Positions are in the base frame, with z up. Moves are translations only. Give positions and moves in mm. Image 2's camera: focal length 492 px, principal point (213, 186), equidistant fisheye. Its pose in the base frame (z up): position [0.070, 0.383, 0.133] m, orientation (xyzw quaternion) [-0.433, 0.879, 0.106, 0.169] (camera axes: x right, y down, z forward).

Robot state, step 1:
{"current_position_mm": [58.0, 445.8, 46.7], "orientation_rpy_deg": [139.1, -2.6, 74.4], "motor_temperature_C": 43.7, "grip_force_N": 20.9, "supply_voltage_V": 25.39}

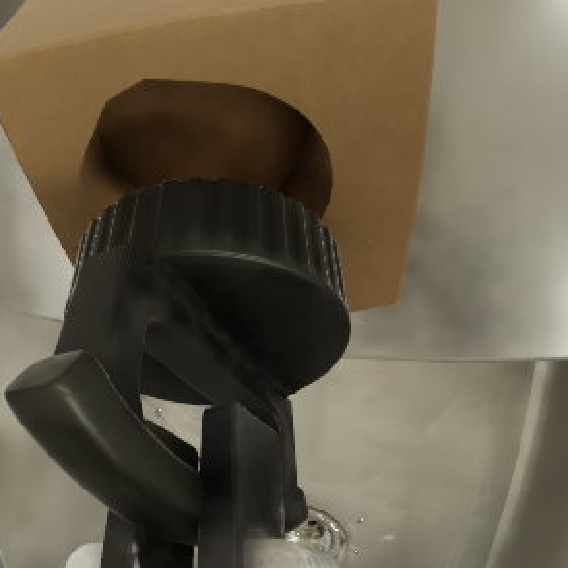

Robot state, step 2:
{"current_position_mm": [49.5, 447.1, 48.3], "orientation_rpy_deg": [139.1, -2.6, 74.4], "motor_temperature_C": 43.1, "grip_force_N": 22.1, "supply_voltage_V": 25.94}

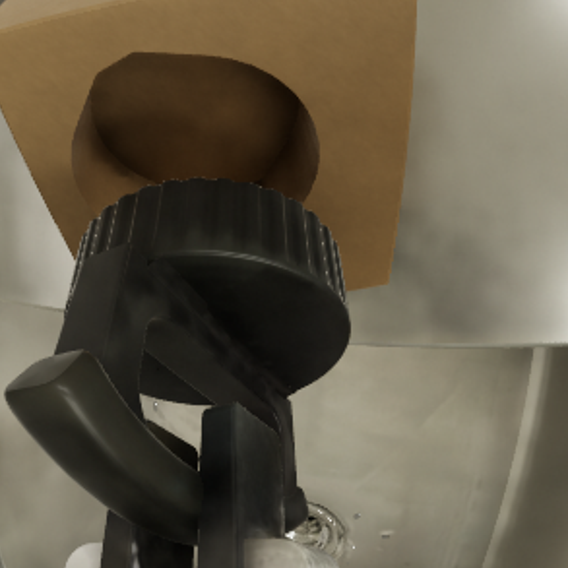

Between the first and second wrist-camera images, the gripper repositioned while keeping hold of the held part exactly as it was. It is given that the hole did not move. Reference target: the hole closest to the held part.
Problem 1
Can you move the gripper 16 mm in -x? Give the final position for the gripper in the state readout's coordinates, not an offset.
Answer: [33.5, 447.1, 48.3]
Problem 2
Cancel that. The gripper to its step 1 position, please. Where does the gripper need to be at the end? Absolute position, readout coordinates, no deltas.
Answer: [58.0, 445.8, 46.7]
